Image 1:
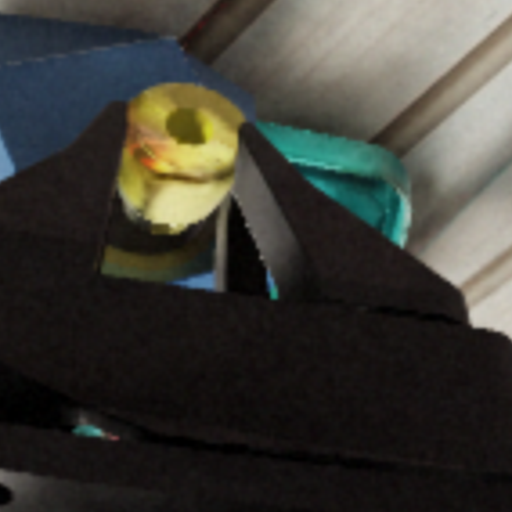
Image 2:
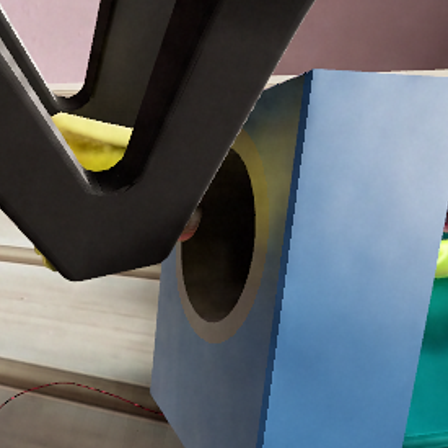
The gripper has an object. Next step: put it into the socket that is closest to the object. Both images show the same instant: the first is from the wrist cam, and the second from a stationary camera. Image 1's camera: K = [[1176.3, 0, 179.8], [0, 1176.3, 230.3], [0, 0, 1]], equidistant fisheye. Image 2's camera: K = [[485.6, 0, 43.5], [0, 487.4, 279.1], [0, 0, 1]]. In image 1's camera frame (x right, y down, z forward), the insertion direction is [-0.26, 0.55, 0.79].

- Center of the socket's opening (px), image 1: (138, 195)
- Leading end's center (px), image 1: (159, 205)
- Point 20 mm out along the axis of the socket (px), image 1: (165, 129)
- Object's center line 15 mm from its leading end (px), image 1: (179, 155)
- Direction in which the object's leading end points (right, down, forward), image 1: [-0.24, 0.57, 0.79]
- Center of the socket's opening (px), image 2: (211, 236)
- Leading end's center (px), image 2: (188, 198)
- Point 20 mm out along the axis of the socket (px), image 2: (82, 231)
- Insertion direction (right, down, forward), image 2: [1.00, 0.03, 0.06]
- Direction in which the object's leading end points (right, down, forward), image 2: [1.00, 0.01, 0.07]
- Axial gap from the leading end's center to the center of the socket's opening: 3.9 mm
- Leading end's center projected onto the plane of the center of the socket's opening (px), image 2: (213, 199)
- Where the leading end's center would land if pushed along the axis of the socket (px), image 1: (154, 217)
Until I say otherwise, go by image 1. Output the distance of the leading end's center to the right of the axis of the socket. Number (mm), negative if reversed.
4.4
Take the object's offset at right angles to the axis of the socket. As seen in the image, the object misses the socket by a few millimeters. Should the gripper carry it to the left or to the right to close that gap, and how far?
To the left, 4.4 mm
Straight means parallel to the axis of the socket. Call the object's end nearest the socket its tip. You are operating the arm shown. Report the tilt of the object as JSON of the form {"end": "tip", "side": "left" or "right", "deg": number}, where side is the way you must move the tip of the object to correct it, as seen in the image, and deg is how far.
{"end": "tip", "side": "left", "deg": 2}
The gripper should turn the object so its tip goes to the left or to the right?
So the tip goes to the left.
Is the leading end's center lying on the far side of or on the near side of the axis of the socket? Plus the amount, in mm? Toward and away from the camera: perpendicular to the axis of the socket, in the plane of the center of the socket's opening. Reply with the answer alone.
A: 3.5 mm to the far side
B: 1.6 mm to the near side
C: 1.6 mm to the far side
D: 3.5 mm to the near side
D
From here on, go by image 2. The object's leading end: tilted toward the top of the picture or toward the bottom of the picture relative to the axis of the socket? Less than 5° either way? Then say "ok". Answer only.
ok
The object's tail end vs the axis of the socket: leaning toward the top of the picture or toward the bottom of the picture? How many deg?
Down, 1°
